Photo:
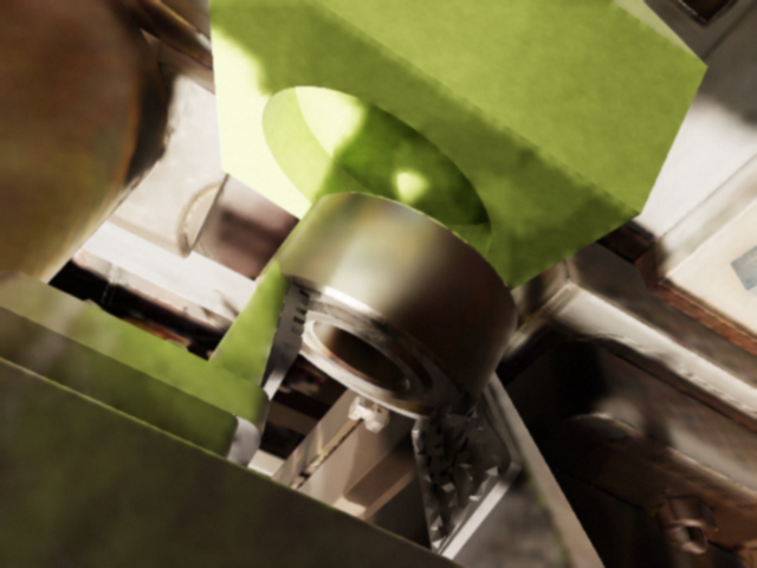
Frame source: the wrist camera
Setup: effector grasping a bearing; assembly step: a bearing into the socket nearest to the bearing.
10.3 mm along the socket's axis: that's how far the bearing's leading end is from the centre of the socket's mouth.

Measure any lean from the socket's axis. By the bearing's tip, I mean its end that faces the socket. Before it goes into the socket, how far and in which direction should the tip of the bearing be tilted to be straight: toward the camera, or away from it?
4° toward the camera
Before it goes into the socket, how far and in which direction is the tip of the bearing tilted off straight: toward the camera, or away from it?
4° away from the camera
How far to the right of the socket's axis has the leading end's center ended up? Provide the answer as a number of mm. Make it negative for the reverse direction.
+16.2
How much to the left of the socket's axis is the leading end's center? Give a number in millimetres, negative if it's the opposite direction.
-16.2
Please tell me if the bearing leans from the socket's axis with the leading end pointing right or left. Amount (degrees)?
right, 1°
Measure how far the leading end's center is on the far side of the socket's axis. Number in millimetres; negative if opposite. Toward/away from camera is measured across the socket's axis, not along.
+3.5
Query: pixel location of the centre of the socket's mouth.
[372, 189]
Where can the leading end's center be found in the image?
[408, 273]
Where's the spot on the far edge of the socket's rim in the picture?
[351, 234]
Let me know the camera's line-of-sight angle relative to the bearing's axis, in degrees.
64°
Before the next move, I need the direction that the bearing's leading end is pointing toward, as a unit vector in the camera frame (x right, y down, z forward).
[0.50, -0.77, 0.40]
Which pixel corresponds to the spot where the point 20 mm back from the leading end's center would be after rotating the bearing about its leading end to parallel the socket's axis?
[361, 352]
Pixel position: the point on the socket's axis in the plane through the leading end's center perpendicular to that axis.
[347, 226]
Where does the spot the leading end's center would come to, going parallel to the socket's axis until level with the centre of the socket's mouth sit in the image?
[431, 235]
